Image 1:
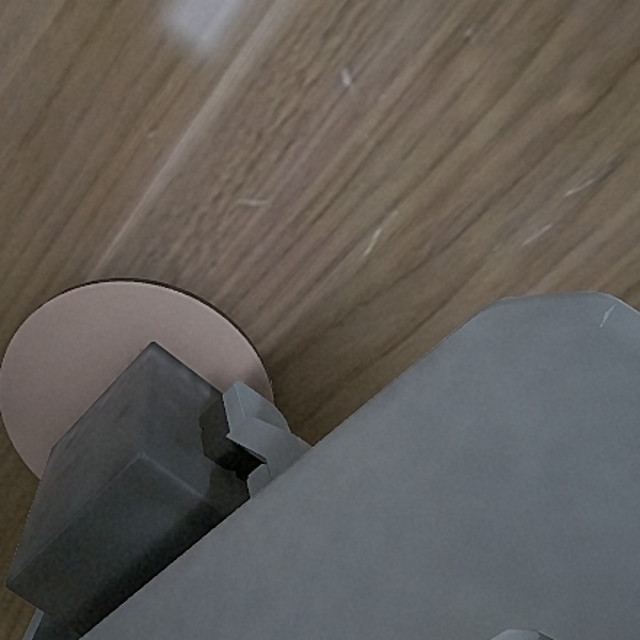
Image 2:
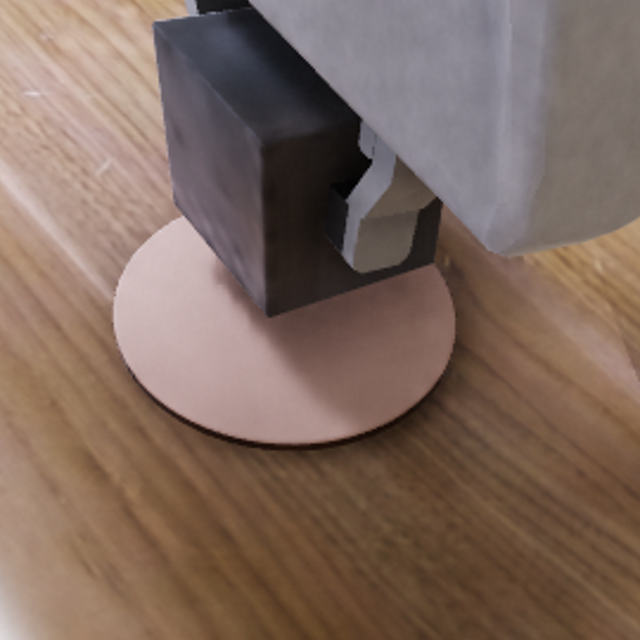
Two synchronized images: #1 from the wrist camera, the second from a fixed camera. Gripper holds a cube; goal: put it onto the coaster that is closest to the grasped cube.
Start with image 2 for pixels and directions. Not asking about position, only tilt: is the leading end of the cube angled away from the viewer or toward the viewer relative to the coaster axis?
Toward
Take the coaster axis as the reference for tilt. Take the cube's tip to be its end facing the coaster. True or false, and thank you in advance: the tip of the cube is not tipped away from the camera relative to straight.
True
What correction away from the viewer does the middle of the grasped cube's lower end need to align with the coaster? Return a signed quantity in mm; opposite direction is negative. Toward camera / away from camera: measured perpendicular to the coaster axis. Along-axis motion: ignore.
-13.7
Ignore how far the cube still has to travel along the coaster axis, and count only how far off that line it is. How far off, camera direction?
13.7 mm too far from the camera.
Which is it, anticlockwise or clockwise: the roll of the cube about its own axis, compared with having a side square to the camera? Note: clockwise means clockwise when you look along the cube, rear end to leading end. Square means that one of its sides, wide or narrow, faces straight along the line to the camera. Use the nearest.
Anticlockwise
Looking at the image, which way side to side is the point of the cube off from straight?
Left
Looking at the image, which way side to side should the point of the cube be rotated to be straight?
Right
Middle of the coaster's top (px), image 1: (130, 414)
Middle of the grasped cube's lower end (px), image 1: (167, 445)
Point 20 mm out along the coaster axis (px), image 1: (119, 449)
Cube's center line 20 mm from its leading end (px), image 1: (165, 489)
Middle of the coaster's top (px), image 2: (291, 308)
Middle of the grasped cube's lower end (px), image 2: (306, 235)
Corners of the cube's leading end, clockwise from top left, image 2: (172, 204), (339, 162), (435, 264), (268, 320)
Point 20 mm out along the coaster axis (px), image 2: (289, 258)
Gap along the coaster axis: 16.1 mm
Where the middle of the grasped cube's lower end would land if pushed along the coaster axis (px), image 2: (308, 274)
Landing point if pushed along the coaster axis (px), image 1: (172, 417)
